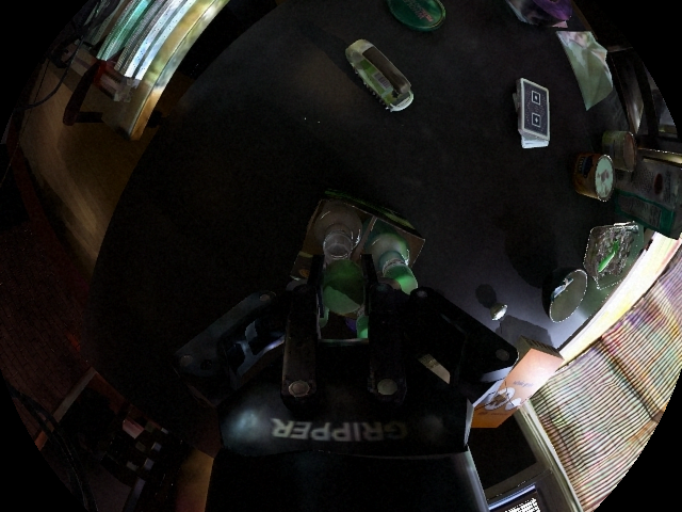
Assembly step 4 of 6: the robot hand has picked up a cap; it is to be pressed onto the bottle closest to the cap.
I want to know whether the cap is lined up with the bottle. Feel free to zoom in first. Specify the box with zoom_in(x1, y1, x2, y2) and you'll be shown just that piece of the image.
zoom_in(290, 220, 400, 330)
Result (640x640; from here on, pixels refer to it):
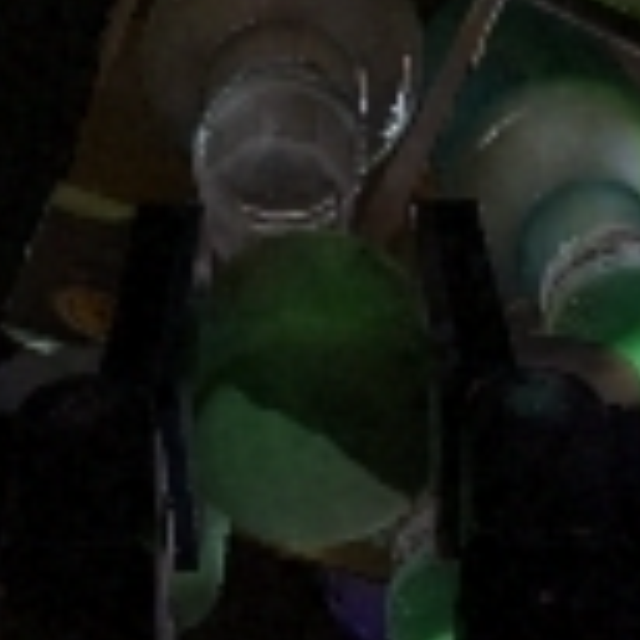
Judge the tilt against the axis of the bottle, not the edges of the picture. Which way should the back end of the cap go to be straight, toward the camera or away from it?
Toward the camera, by 4°.
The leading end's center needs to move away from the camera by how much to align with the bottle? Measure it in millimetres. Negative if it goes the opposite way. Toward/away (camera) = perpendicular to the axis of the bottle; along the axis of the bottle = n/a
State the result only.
-2
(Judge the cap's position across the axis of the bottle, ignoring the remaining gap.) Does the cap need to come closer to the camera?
Yes.
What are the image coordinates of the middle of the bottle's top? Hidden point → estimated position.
(276, 210)
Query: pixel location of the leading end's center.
(311, 328)
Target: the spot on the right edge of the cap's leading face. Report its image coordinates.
(425, 329)
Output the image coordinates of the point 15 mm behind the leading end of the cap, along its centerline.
(311, 405)
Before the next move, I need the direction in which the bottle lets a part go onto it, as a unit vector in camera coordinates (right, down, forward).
[0.00, -0.38, 0.93]
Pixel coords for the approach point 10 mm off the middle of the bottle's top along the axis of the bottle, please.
(274, 241)
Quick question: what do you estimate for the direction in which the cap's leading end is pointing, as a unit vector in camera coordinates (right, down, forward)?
[0.00, -0.44, 0.90]
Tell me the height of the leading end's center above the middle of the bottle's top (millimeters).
29
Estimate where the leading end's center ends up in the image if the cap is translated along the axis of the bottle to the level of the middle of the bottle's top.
(309, 224)
